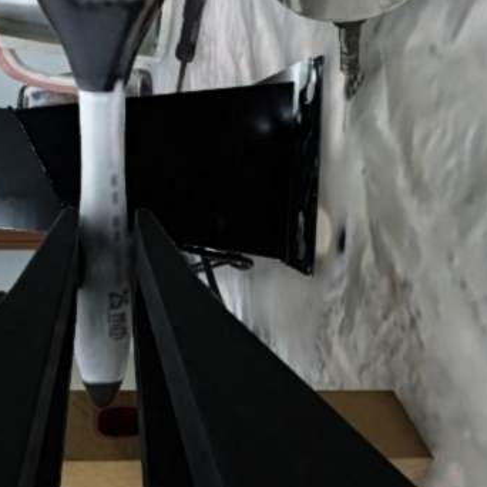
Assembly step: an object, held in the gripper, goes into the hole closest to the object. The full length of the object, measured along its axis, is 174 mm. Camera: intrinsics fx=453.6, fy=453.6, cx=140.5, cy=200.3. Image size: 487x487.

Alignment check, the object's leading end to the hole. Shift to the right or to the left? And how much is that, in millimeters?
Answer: right, 5.4 mm
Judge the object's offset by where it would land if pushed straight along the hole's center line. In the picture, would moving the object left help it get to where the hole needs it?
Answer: No
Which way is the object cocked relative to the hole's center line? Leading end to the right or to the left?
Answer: right
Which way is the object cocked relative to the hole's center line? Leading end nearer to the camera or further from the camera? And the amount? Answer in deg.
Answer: 0 deg
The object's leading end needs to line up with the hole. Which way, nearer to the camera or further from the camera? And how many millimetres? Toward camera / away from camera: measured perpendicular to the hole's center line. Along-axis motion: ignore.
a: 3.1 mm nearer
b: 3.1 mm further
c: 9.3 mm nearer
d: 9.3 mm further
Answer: a
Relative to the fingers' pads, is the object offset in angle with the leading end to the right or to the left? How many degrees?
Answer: right, 3 deg
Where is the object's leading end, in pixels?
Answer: [103, 403]
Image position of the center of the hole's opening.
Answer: [121, 421]
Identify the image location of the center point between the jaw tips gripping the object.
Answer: [106, 229]
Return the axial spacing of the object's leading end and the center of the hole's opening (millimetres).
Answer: 3.6 mm
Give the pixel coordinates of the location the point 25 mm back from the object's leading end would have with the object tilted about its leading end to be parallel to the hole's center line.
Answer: [104, 341]
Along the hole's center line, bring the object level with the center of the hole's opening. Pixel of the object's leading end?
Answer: [103, 411]
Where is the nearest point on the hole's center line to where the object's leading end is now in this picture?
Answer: [122, 413]
